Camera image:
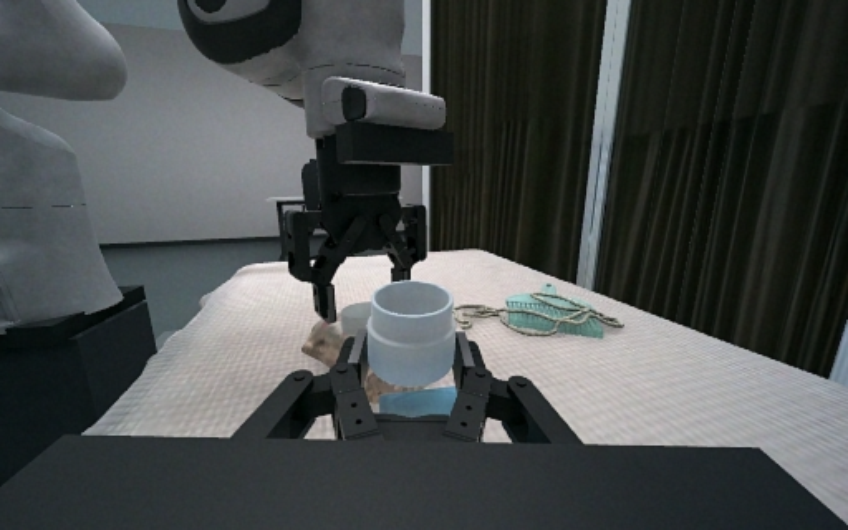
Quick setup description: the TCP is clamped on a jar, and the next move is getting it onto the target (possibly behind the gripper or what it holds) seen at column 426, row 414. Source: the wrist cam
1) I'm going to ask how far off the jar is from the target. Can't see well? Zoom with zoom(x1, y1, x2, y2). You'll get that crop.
zoom(310, 240, 600, 530)
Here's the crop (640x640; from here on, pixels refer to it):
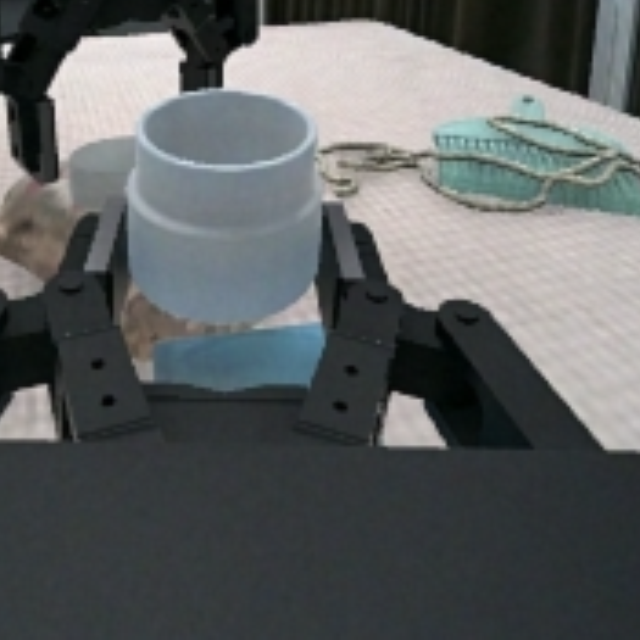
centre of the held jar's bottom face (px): [224, 262]
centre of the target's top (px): [256, 384]
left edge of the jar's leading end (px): [130, 261]
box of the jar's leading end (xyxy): [129, 210, 317, 326]
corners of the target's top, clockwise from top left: [152, 341], [323, 320], [383, 436], [167, 470]
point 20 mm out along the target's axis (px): [256, 315]
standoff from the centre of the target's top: 28.4 mm
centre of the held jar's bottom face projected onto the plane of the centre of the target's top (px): [225, 355]
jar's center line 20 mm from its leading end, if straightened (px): [222, 192]
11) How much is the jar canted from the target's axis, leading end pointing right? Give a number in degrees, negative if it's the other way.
-2
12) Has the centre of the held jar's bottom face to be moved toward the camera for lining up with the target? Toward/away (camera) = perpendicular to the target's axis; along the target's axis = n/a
yes
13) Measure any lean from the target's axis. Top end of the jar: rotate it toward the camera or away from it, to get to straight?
Away
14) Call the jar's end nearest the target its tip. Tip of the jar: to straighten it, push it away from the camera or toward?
Toward
